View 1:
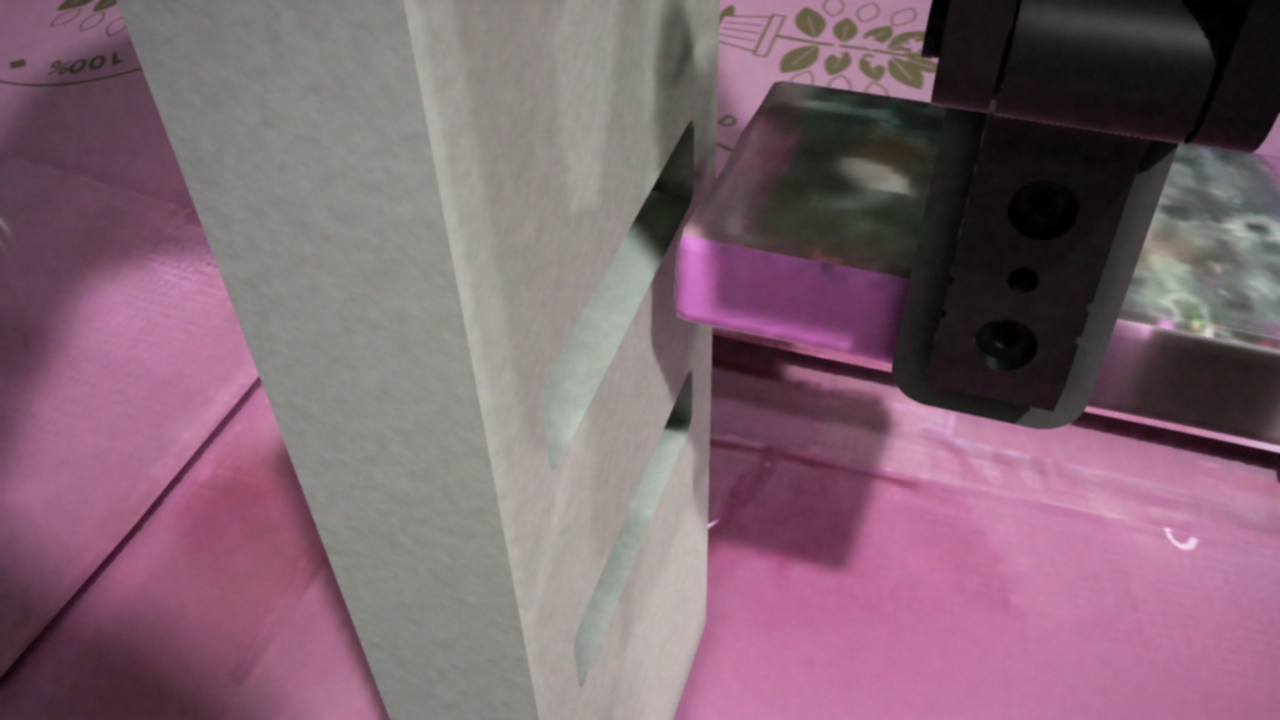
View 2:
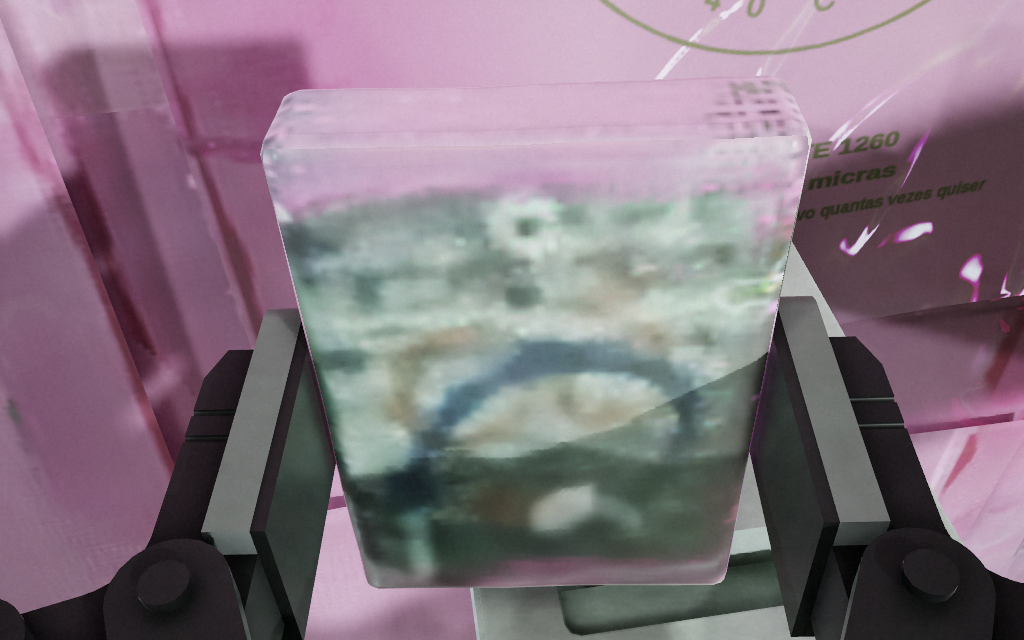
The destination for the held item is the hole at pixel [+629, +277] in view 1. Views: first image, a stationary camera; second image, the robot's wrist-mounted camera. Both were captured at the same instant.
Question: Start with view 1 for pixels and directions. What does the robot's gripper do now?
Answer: Twist the held item 9° counterclockwise, as seen from its tail end. Shift the held item 15 mm down in the image and 26 mm towards the camera. Then push it straight in.
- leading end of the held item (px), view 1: [724, 185]
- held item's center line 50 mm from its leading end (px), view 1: [1077, 249]
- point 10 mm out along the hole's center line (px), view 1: [705, 292]
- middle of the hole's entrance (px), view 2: [730, 570]
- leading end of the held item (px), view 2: [544, 555]
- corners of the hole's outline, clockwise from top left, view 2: [550, 556], [879, 510], [917, 585], [566, 637]
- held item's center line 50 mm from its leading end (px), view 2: [539, 324]
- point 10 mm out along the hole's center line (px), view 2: [739, 535]
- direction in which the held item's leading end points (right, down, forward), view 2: [0.04, 0.74, 0.67]
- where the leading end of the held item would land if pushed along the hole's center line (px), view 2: [544, 570]
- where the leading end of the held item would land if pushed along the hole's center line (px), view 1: [696, 180]
